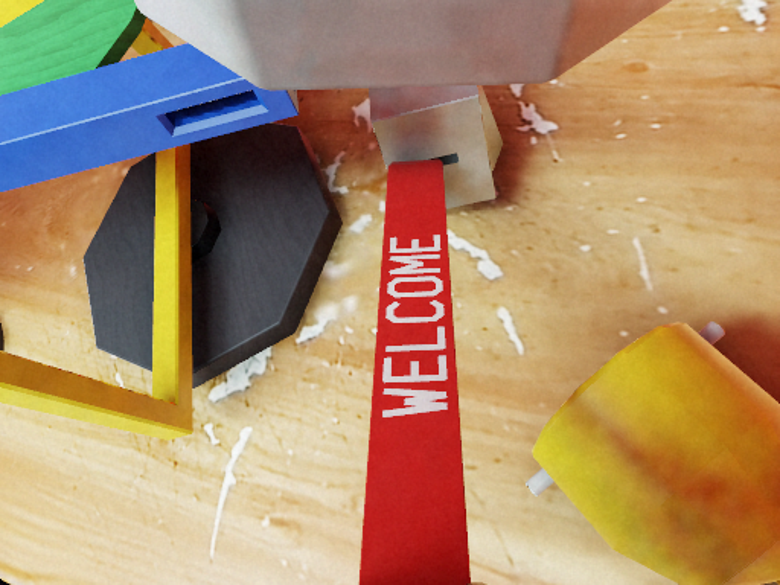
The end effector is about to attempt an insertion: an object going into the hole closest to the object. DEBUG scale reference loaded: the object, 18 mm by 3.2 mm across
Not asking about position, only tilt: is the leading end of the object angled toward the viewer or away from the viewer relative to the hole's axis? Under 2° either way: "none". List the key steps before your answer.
If it were straight, the object would be seen about 40° from end-on
It's seen about 28° from end-on
Its rear end leans 40 - 28 = 12° toward the viewer, so its leading end points away from the viewer
Answer: Away
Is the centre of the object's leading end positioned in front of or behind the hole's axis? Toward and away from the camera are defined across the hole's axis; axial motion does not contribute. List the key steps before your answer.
Leading end at (415, 162), hole at (430, 163)
Gap along the axis ≈ 0.6 mm
Pushed straight in, it lands at (415, 161)
Its miss has a component of 4.9 px toward the viewer
Scale that way ≈ 2.31 px/mm
Offset = 4.9 / 2.31 = 2.1 mm
Answer: In front
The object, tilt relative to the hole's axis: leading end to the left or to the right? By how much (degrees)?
Right, 3°
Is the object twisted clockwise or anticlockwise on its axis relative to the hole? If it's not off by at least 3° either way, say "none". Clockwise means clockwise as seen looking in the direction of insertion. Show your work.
Across its leading end, its midline runs from (390, 163) to (440, 160)
Matched to the hole, that would run from (391, 167) to (440, 157)
So it's rolled about 9° clockwise
Answer: Clockwise
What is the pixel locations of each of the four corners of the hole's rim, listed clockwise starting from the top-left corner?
(401, 165), (457, 152), (459, 162), (404, 174)
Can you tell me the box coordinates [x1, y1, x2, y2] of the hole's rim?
[401, 152, 459, 174]
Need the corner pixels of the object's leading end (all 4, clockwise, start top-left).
(390, 161), (440, 157), (440, 163), (390, 166)
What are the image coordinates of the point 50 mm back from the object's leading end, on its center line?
(415, 250)
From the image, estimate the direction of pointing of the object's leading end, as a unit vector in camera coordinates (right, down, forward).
[0.03, -0.64, 0.77]
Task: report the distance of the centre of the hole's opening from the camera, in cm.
21.7 cm
